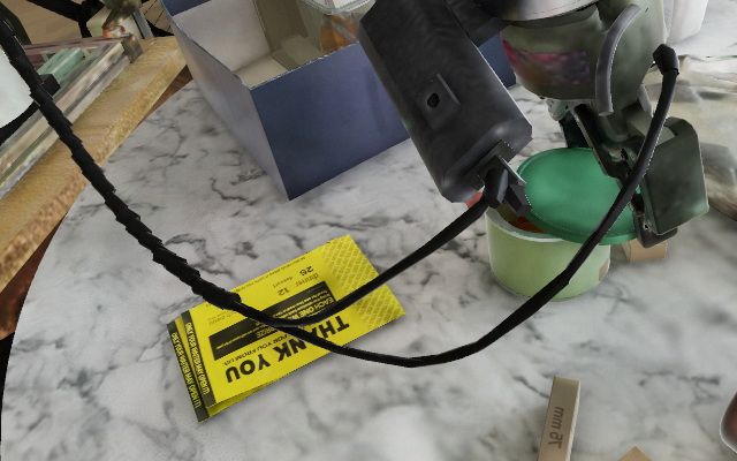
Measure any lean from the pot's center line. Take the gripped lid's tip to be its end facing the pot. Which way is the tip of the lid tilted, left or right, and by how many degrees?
Left, 10 degrees
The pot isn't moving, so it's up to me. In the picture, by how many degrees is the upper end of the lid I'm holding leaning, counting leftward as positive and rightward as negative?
-10°
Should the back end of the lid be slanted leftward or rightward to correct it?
It should be slanted leftward.
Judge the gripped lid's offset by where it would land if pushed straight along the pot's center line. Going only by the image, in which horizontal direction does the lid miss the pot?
Rightward
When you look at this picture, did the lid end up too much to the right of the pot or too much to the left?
right
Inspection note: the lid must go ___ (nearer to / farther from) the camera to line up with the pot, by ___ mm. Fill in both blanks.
Farther from, 13 mm
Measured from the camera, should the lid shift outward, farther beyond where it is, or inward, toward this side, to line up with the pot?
Outward
